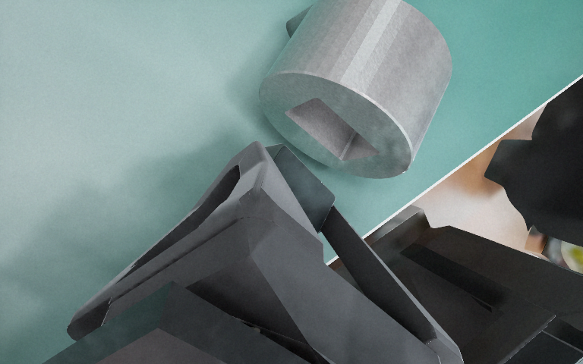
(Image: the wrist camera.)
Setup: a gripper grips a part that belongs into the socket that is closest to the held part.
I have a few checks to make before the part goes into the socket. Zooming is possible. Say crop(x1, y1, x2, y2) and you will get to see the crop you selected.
crop(210, 30, 400, 220)
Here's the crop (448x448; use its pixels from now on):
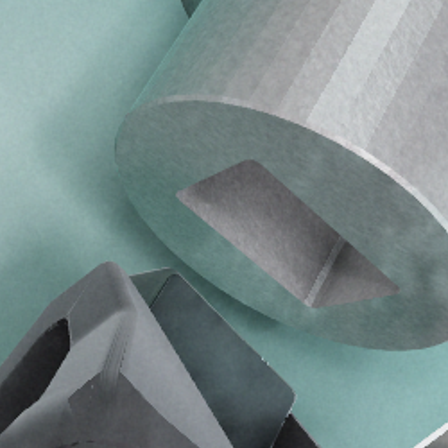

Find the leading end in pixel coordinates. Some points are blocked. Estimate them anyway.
[194, 335]

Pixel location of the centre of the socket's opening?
[284, 241]

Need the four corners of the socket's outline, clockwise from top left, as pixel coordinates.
[172, 194], [252, 156], [405, 292], [310, 309]

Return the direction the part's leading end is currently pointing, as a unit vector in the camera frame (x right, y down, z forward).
[0.46, -0.79, 0.41]

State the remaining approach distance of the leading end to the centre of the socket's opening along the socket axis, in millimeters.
19.8 mm

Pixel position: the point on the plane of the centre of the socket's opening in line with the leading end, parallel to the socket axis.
[247, 243]

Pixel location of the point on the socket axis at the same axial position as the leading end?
[230, 339]

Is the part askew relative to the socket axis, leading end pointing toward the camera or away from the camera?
away

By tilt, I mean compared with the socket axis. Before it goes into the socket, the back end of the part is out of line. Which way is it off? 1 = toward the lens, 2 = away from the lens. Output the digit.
1

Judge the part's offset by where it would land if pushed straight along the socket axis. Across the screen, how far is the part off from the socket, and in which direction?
5.5 mm to the left

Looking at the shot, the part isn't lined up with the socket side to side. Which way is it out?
Left

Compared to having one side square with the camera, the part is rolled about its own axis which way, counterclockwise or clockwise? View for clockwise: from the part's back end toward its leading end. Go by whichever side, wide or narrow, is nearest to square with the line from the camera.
clockwise

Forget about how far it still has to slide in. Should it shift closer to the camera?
Yes

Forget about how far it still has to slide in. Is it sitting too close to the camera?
No

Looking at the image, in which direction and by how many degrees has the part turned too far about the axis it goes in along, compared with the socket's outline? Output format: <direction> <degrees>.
clockwise 8
